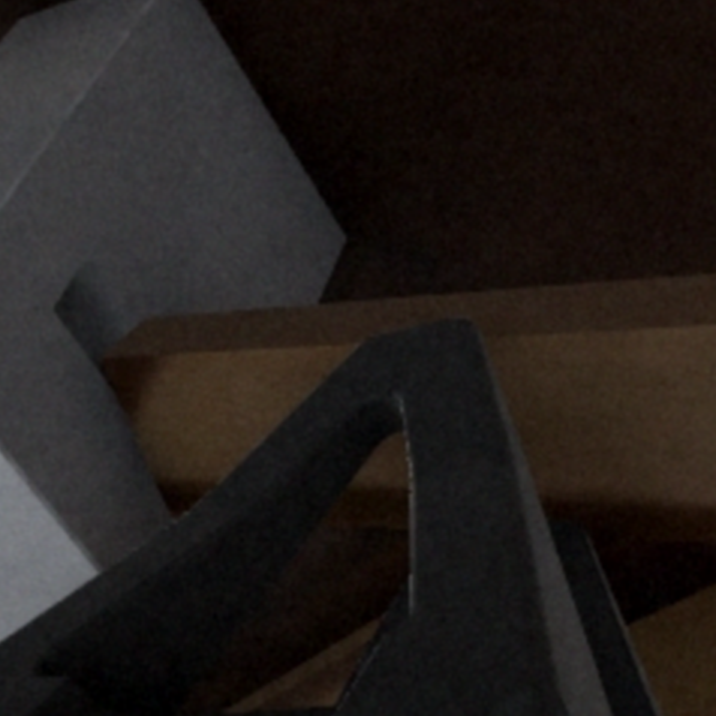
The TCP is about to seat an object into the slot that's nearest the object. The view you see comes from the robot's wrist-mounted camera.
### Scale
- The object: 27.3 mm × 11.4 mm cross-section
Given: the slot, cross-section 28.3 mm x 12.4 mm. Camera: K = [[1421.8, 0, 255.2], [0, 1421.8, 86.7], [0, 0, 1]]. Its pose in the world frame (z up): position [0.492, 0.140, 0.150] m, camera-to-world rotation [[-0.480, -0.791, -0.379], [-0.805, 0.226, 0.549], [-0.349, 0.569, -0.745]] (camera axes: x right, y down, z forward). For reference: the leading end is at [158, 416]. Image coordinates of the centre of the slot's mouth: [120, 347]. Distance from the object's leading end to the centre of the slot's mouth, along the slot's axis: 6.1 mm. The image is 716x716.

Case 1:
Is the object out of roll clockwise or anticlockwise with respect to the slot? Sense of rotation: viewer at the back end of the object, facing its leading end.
Clockwise
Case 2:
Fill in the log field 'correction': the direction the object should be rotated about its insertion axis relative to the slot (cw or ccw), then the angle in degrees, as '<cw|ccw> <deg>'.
ccw 14
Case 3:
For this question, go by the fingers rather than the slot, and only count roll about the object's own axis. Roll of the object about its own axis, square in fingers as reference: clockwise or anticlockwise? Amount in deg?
12 deg clockwise
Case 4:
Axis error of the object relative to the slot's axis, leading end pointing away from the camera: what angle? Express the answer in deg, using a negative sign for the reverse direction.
5
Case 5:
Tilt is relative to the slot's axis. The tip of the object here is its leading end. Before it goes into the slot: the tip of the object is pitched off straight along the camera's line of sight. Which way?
Away from the lens
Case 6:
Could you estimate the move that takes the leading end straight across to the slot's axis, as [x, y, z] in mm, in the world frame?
[8.2, 0.0, -7.3]
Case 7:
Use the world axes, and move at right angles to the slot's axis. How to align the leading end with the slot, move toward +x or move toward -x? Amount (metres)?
0.0082 m +x
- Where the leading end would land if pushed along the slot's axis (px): [128, 420]
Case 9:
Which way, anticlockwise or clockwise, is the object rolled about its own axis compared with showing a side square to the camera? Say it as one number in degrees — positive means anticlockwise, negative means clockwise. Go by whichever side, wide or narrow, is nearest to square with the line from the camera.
33
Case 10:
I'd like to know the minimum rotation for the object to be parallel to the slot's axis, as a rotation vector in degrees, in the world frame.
[7, 0, 0]
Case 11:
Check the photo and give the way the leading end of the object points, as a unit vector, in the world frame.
[0.00, 0.99, -0.12]
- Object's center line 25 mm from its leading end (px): [288, 414]
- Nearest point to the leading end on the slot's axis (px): [150, 342]
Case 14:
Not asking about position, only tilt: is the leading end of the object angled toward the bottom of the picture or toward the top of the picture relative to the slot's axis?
Up
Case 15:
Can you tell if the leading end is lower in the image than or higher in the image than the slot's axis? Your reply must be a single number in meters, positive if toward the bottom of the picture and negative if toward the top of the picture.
0.0109
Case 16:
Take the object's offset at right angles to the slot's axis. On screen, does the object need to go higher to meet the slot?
Yes
